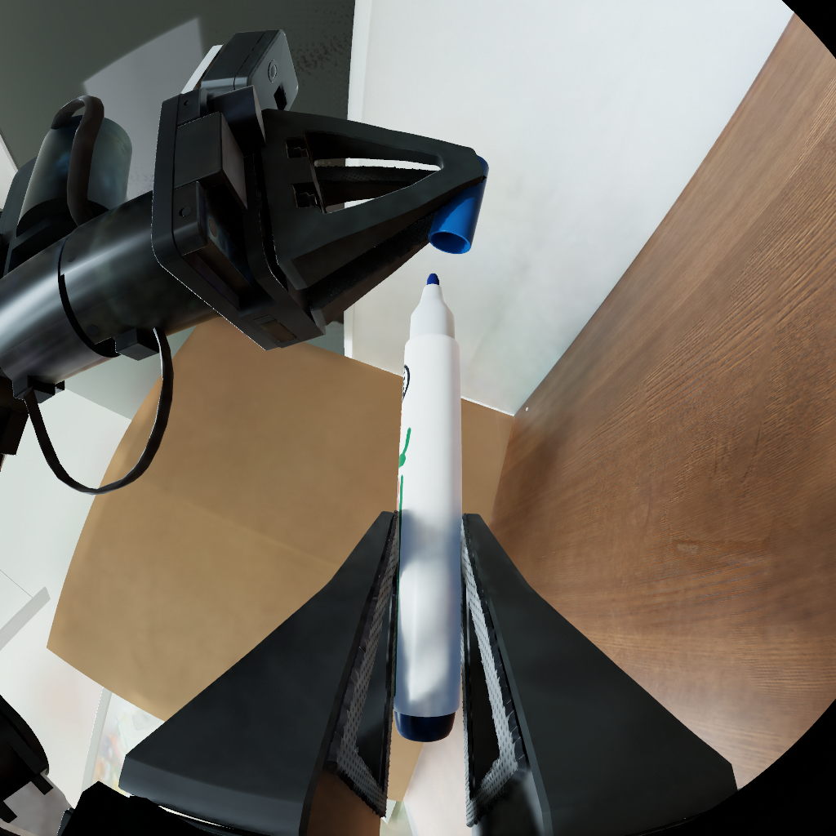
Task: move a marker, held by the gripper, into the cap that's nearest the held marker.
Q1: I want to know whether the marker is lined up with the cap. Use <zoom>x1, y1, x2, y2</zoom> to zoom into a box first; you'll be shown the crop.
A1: <zoom>340, 160, 550, 370</zoom>
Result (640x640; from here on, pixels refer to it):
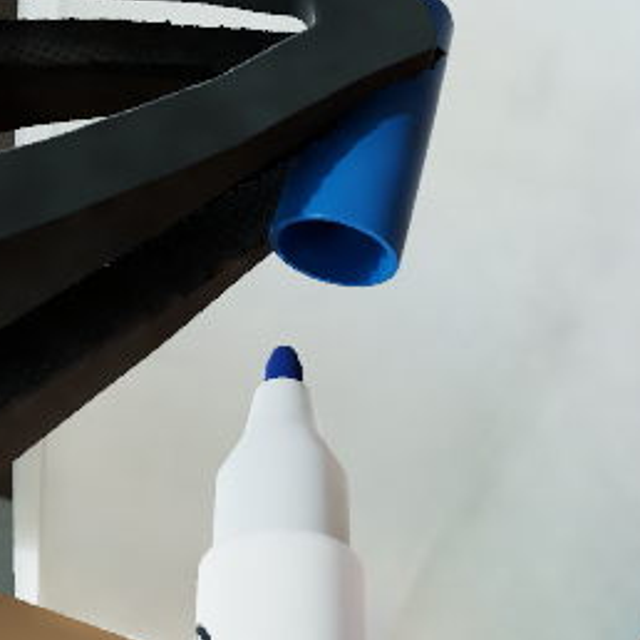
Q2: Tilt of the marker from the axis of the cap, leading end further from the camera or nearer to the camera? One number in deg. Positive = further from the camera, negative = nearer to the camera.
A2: 17
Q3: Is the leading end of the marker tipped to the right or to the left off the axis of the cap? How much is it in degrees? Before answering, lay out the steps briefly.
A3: Leading end at [283, 348]
30 mm back along its center line: [280, 595]
If it were straight, that would be at [209, 617]
The difference has a component of 61.9 px to the right
At about 10.54 px/mm, that's 61.9 / 10.54 = 5.9 mm
Its rear end leans asin(5.9 / 30) = 11° that way, so its leading end points to the left
So: 11 deg left
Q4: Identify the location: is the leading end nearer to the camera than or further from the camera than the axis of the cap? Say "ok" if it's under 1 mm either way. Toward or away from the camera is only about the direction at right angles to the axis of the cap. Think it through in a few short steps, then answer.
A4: Leading end at [283, 348], cap at [334, 252]
Gap along the axis ≈ 17.6 mm
Pushed straight in, it lands at [322, 211]
Its miss has a component of 36.3 px nearer to the camera
Scale that way ≈ 4.49 px/mm
Offset = 36.3 / 4.49 = 8.1 mm
So: Nearer
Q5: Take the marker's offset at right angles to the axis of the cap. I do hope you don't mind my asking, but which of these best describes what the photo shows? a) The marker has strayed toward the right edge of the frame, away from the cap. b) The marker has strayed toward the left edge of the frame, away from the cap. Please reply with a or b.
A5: b
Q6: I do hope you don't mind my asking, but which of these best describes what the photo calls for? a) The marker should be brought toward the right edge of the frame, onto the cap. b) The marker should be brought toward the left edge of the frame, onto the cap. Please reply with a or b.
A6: a
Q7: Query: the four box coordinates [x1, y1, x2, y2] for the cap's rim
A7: [276, 219, 391, 283]
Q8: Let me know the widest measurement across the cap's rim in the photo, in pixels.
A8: 117
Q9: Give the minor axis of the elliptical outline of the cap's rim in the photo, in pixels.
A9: 57
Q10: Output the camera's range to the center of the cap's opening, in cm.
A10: 15.2 cm
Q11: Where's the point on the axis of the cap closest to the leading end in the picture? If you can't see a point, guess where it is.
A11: [297, 384]
